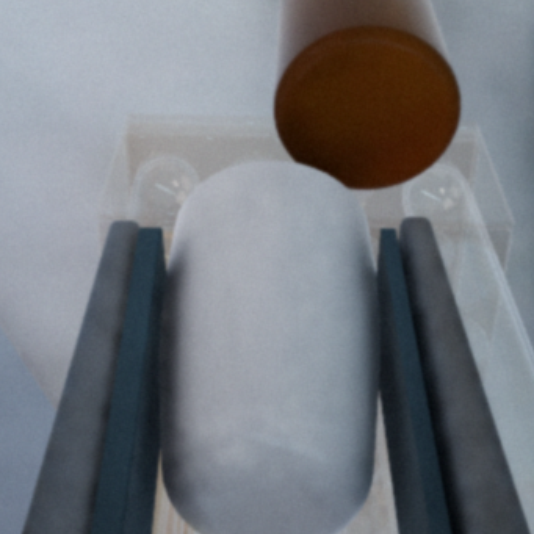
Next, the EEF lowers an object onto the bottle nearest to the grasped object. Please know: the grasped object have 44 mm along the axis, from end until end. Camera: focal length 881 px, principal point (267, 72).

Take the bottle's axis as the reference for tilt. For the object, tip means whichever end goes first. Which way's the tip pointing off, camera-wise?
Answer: Toward the camera.
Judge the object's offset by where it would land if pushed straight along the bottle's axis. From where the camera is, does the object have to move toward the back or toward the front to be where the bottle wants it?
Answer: front
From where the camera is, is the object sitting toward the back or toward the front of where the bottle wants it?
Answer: back
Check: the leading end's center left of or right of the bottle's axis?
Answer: left
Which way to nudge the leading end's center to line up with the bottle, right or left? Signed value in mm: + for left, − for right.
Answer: -16.8
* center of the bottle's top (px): (369, 119)
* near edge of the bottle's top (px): (366, 38)
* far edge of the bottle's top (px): (372, 193)
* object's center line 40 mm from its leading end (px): (267, 477)
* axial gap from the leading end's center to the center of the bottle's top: 19.9 mm
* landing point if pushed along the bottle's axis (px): (273, 164)
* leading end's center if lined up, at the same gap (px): (381, 188)
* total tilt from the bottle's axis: 4°
